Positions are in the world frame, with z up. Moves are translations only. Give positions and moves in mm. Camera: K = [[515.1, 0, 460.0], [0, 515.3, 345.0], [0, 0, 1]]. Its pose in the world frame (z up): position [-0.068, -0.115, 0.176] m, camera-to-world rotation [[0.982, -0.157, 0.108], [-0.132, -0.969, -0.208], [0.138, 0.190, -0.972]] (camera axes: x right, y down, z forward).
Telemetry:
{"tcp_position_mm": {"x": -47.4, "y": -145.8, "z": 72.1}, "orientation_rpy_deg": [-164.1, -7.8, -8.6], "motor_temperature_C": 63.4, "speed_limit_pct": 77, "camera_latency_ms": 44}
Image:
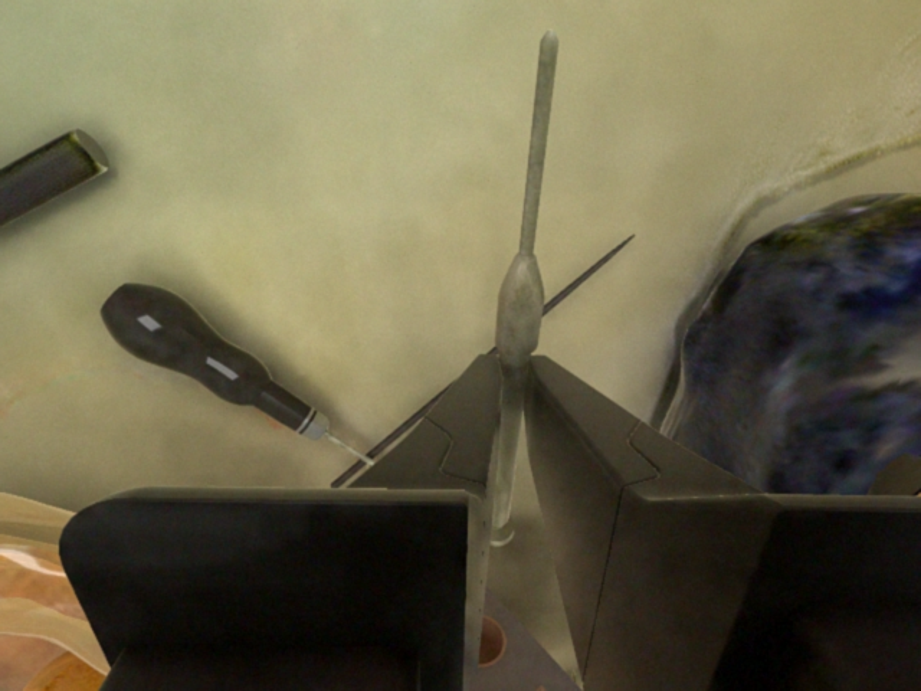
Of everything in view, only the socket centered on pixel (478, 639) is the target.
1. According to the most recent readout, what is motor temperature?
63.4 C
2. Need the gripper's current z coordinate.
72.1
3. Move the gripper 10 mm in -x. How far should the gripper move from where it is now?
{"x": -10.0, "y": 0.0, "z": 0.0}
